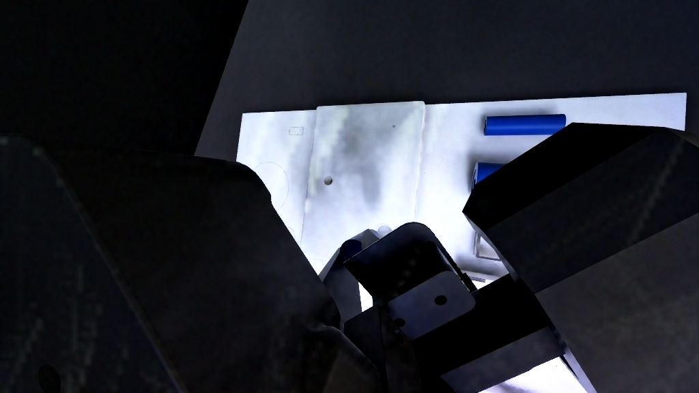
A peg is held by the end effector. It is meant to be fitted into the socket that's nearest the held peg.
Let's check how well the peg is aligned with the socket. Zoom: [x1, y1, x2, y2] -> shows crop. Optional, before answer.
[310, 180, 410, 280]
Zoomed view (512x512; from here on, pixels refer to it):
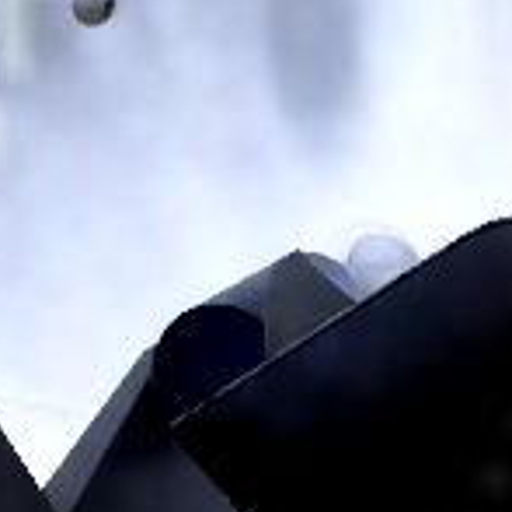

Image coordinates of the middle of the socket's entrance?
[373, 277]

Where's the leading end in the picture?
[308, 305]

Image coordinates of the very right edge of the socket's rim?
[422, 278]

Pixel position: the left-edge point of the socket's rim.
[325, 276]

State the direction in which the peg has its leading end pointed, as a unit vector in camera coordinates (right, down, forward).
[0.29, 0.01, 0.96]

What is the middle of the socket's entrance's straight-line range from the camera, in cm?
21.5 cm

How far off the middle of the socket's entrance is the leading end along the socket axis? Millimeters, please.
Unclear when looking along the axis: roughly 14 to 37 mm. A look from the side would help.

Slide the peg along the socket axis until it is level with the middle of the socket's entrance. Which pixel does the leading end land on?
[357, 289]

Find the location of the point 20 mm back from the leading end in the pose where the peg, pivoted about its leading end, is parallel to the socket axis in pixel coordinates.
[267, 318]

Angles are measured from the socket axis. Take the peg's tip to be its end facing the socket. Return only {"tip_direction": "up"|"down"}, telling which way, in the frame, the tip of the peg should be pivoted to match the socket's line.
{"tip_direction": "down"}

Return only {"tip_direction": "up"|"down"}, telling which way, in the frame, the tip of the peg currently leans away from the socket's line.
{"tip_direction": "up"}

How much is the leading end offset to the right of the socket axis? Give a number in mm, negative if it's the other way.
-2.9

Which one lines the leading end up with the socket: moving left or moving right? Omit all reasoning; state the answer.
Right

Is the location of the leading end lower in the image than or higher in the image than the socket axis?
Lower

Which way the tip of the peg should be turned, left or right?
It should be turned to the right.

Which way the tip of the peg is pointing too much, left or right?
It points too much to the left.
